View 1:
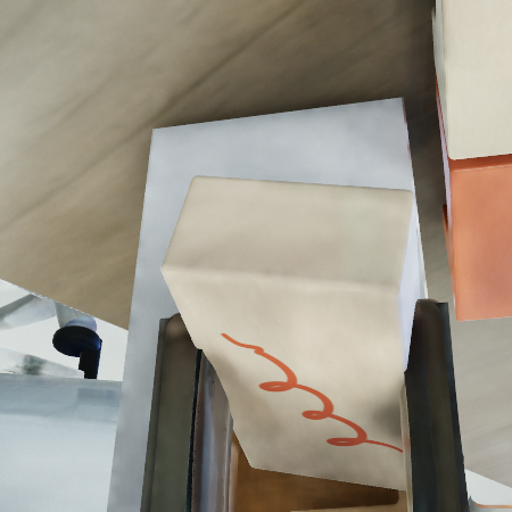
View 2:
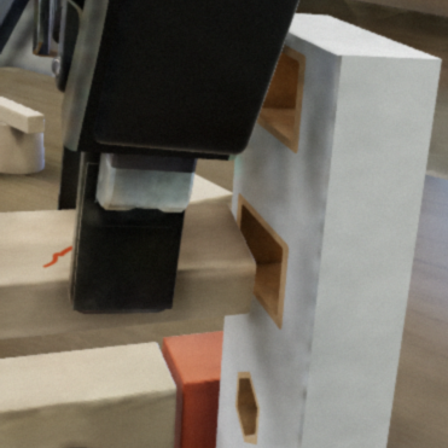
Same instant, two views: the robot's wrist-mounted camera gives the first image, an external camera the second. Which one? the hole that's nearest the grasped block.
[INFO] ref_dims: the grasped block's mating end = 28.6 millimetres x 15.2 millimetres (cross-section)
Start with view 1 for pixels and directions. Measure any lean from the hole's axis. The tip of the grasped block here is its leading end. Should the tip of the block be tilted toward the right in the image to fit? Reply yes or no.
yes
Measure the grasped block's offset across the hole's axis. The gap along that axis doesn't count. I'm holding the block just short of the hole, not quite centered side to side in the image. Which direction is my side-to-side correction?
Leftward.
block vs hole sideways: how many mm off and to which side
6.7 mm, right
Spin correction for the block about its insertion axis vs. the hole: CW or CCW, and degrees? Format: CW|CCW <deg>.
CCW 12
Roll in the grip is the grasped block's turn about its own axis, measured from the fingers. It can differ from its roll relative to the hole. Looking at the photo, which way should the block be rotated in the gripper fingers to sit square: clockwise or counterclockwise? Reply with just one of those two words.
counterclockwise
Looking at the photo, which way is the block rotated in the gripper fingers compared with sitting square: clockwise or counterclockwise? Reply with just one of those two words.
clockwise
